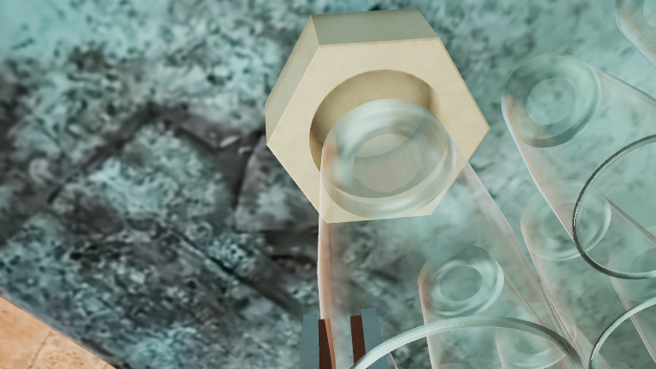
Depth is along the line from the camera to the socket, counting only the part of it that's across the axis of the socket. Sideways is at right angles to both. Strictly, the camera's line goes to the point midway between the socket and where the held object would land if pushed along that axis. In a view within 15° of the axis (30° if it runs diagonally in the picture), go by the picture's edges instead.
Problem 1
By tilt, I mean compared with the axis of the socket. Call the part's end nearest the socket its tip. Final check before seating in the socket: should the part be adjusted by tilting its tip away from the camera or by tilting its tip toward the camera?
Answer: It should be adjusted by tilting its tip 7° away from the camera.
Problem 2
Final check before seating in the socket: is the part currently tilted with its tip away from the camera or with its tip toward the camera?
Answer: It is tilted with its tip 7° toward the camera.
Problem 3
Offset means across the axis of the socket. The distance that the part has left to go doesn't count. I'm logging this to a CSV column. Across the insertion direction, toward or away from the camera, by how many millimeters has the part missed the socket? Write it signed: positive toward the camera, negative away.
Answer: 15.0
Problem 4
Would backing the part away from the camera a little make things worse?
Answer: No
